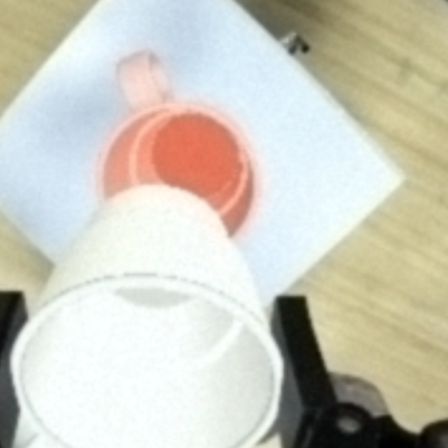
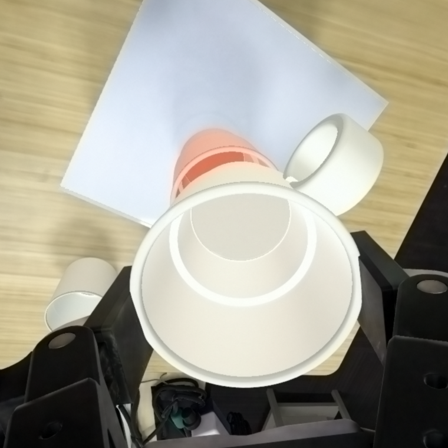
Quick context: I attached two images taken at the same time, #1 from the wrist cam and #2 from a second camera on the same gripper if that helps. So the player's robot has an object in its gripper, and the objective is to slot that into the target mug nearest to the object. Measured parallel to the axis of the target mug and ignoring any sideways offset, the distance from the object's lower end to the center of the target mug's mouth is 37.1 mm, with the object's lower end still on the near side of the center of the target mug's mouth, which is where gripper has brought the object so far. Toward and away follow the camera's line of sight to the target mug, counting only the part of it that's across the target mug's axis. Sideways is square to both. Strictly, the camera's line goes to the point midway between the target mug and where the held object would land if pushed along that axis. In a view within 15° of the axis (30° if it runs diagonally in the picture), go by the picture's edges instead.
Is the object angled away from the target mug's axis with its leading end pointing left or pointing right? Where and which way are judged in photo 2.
Right
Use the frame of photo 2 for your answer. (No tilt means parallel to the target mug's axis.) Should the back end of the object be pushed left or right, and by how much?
Right, 6°
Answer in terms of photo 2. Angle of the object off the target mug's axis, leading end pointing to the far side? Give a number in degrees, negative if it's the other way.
11
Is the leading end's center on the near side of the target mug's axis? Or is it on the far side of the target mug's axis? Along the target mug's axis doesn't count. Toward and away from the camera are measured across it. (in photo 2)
Near side
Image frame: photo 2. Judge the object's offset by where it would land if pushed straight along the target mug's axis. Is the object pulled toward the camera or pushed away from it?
pulled
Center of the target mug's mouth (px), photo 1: [176, 185]
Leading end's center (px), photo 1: [156, 250]
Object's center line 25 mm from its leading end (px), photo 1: [153, 294]
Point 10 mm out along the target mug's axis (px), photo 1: [172, 191]
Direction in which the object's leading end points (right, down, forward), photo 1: [-0.01, -0.43, 0.90]
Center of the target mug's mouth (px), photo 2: [229, 203]
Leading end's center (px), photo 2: [240, 214]
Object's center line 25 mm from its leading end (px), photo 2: [242, 237]
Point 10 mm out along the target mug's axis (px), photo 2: [232, 212]
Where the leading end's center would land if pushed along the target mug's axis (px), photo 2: [226, 181]
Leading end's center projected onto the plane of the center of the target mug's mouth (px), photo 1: [173, 218]
